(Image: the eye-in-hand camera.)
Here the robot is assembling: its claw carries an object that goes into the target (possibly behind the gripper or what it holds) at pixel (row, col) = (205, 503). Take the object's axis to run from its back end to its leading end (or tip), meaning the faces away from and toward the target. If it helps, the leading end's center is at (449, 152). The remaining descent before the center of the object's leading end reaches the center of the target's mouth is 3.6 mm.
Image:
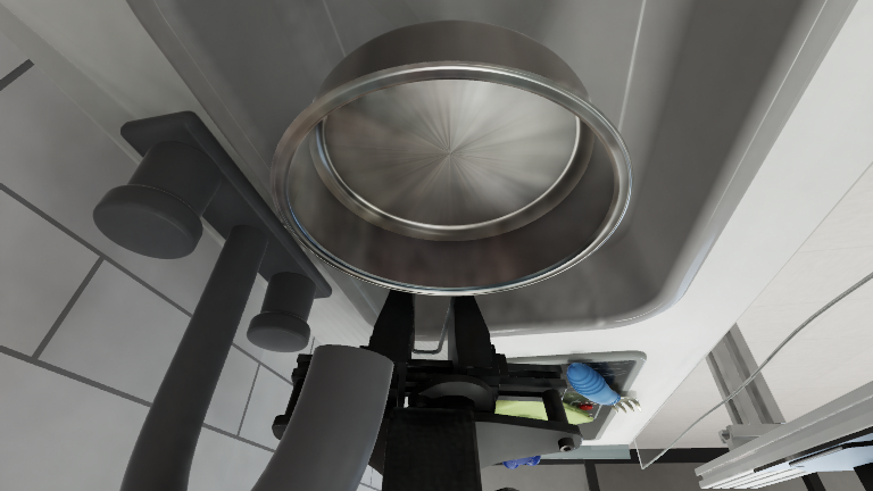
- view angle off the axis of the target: 46.8°
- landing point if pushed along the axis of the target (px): (449, 145)
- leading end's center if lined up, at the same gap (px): (504, 212)
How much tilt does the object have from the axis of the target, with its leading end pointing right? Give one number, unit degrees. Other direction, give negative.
0.8
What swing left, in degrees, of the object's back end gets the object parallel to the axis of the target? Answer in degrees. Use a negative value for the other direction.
-0.8
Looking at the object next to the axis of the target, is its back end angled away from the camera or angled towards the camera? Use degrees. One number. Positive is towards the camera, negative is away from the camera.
-4.6
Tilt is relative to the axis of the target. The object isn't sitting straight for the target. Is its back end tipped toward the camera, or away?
Away
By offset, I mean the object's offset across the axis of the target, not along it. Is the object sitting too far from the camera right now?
No
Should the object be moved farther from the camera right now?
Yes
